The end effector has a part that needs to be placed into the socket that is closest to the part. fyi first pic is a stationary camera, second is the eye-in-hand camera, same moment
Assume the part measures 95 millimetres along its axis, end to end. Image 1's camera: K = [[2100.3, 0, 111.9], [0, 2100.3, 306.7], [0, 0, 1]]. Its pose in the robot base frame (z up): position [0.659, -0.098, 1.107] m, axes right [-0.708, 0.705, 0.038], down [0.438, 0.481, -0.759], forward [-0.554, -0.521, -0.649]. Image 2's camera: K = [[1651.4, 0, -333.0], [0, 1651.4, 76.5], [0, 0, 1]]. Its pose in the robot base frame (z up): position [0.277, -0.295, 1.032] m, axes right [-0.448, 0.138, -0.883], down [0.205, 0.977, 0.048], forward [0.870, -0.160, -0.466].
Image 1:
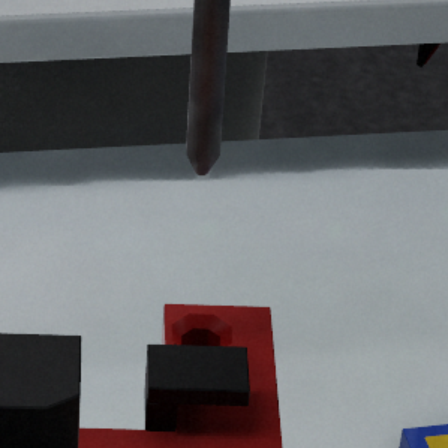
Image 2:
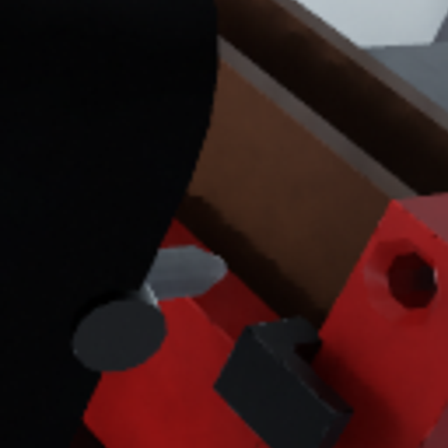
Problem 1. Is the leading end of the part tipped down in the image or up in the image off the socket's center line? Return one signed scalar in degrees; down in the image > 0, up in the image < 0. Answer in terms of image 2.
1
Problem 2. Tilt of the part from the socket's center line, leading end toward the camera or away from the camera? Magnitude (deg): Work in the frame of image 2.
toward, 1°
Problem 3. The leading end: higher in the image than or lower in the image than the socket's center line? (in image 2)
higher
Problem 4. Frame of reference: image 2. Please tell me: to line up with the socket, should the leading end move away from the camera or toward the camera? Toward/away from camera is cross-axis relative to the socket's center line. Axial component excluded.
away
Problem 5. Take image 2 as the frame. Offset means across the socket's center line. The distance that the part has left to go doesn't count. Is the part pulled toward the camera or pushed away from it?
pulled
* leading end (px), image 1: (201, 173)
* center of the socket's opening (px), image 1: (201, 333)
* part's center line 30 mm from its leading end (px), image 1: (210, 32)
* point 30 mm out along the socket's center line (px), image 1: (212, 208)
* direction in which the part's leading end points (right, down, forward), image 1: [-0.02, 0.76, 0.65]
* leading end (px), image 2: (221, 267)
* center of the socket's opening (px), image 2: (401, 282)
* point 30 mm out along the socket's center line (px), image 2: (237, 308)
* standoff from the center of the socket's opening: 34 mm
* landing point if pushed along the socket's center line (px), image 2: (407, 241)
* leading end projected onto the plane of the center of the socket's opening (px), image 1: (190, 314)
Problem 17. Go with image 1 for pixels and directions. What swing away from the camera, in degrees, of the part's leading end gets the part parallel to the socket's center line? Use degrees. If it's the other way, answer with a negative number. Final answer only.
0
